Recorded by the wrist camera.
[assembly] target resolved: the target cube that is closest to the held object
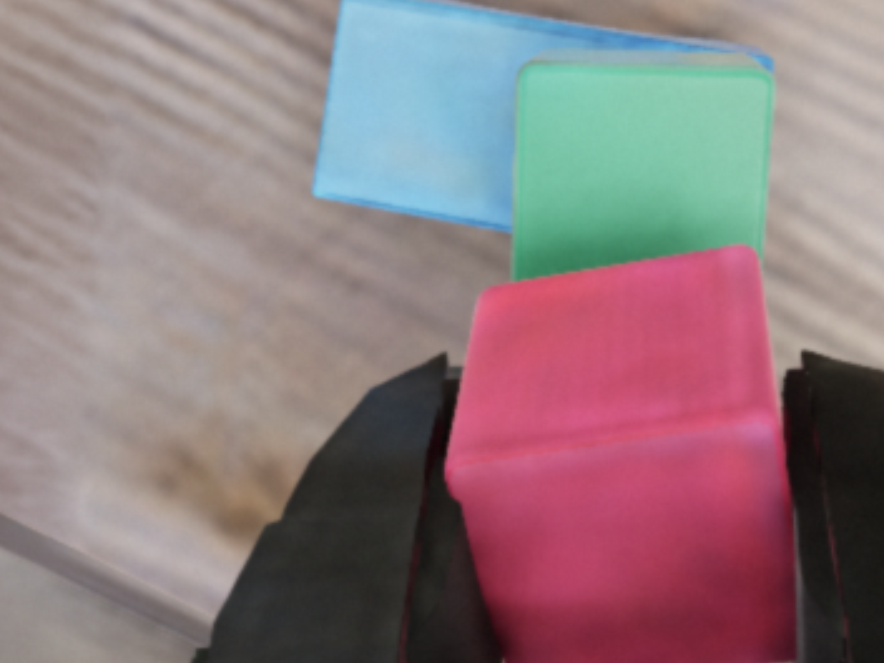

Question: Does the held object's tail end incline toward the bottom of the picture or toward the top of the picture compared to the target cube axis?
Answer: Down
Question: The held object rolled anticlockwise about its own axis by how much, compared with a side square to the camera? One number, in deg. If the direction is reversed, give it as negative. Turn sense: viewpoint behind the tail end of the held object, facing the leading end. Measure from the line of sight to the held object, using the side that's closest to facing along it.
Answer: 10
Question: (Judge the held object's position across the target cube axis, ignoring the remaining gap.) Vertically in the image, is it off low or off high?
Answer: Low
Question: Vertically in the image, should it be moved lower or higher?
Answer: Higher
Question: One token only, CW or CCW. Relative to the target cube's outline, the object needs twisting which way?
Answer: CW
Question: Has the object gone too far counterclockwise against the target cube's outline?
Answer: Yes
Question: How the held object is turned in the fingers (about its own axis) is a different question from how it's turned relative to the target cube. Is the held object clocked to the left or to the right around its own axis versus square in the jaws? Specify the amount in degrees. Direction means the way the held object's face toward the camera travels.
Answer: Left, 6°
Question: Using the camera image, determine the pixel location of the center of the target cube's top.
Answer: (639, 194)
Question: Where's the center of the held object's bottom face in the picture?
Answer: (636, 378)
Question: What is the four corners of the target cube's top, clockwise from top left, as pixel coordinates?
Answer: (512, 59), (779, 66), (761, 326), (508, 314)
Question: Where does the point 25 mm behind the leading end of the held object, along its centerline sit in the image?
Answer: (635, 534)
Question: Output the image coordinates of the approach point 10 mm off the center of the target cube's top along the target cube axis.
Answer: (637, 208)
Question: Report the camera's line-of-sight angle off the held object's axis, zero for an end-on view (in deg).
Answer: 36°
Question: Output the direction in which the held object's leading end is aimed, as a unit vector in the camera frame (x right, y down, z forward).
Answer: [0.07, -0.56, 0.83]
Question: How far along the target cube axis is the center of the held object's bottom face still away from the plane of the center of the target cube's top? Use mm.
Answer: Hard to tell from nearly end-on: roughly 9 to 26 mm. A side view would help.
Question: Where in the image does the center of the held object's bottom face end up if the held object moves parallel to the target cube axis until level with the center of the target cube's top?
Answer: (638, 347)
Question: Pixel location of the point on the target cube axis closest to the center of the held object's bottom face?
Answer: (636, 213)
